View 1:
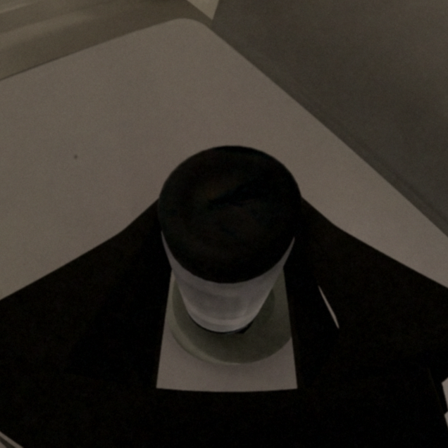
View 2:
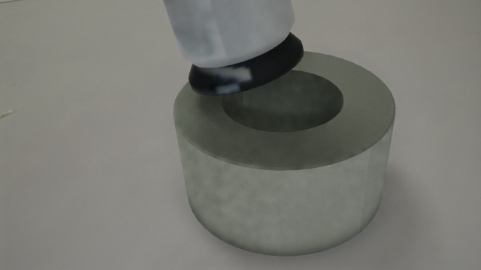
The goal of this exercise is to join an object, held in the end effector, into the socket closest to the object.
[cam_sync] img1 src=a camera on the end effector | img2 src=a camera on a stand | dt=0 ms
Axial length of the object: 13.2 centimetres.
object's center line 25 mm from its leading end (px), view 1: (221, 290)
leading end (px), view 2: (246, 66)

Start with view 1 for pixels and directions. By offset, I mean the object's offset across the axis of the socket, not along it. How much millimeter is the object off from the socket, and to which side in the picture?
13.3 mm to the left

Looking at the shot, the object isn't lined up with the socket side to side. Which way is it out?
Left
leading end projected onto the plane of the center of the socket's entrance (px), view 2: (247, 93)

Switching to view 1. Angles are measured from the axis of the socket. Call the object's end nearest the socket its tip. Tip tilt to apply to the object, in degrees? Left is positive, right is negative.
+15°

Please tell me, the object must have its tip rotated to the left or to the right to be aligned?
To the left.

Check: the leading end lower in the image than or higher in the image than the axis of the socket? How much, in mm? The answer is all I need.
2.5 mm lower

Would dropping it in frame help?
No
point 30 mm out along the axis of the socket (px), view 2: (281, 22)
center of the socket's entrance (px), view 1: (239, 299)
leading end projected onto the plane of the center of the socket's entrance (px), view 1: (218, 302)
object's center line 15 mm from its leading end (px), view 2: (233, 29)
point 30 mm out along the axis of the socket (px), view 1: (255, 288)
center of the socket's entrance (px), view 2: (281, 98)
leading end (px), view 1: (223, 299)

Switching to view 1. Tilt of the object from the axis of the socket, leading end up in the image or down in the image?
up

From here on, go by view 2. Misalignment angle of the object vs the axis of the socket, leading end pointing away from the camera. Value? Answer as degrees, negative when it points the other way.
-6

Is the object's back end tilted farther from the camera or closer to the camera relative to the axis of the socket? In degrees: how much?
6° farther
